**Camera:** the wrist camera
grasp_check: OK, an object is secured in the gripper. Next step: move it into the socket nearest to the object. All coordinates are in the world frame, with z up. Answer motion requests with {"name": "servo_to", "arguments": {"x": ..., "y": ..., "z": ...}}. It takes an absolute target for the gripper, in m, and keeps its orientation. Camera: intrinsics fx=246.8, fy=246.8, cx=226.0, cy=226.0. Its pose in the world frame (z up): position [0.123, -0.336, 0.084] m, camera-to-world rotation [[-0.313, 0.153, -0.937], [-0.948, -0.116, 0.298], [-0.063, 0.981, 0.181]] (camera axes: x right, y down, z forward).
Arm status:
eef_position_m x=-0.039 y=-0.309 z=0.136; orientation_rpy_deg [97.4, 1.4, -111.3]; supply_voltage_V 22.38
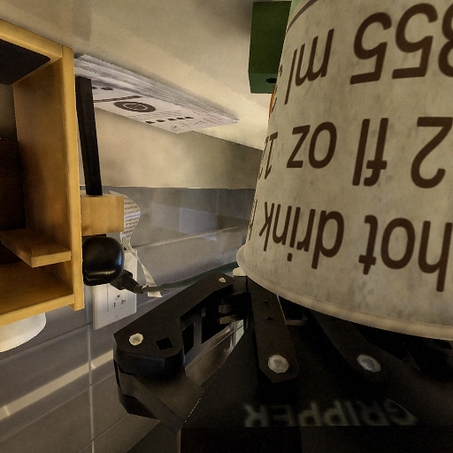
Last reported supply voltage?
22.38 V
